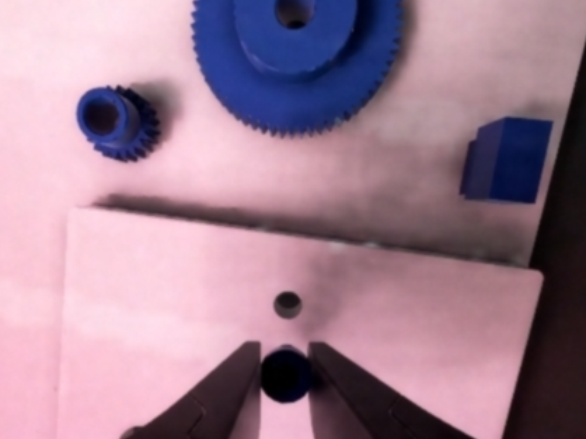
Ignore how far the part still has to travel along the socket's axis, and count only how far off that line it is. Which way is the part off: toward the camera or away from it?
Away from the camera, 14 mm.
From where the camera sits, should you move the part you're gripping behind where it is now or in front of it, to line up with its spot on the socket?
In front
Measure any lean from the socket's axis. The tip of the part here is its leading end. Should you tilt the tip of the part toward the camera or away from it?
toward
